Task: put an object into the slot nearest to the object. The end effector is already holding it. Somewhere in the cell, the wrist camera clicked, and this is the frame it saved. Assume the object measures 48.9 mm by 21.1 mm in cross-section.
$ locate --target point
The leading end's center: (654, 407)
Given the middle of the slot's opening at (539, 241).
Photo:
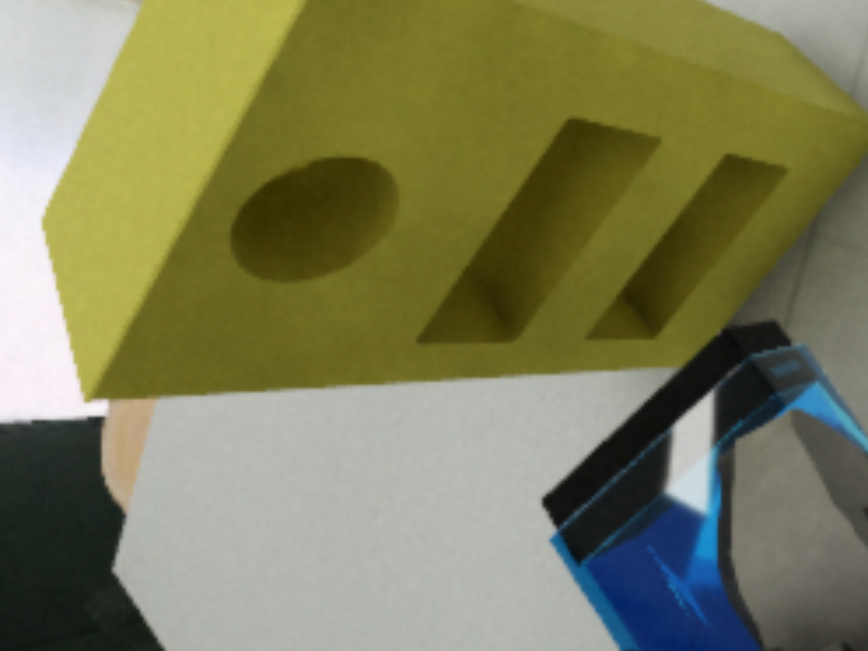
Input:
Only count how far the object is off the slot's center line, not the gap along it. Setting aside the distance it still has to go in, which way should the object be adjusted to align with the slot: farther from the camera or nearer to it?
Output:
Nearer
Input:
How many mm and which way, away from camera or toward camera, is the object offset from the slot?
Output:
11.3 mm away from the camera.
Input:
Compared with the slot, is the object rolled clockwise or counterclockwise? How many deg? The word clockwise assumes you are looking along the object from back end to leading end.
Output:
Clockwise, 2°
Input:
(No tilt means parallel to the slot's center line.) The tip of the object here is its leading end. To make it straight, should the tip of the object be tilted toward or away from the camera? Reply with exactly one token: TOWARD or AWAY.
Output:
AWAY
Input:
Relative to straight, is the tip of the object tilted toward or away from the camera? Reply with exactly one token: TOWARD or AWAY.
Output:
TOWARD
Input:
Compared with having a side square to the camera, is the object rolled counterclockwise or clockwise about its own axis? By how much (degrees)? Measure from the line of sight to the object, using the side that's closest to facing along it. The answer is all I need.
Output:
Counterclockwise, 32°
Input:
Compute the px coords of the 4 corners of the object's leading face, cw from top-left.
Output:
(536, 498), (722, 324), (772, 315), (599, 475)
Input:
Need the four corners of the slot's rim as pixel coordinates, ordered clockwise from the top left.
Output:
(569, 116), (664, 138), (514, 342), (413, 344)
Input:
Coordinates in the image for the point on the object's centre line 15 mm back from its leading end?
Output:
(706, 486)
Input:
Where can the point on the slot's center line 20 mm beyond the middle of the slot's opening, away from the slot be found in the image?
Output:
(595, 324)
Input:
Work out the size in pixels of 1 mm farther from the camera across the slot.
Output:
3.1
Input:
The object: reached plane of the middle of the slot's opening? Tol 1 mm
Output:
No
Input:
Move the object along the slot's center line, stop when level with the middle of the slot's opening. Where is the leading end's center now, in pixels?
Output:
(559, 267)
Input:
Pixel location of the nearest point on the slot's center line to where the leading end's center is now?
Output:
(637, 385)
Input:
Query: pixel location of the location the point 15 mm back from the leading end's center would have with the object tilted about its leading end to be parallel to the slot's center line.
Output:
(705, 482)
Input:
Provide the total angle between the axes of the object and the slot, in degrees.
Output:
10°
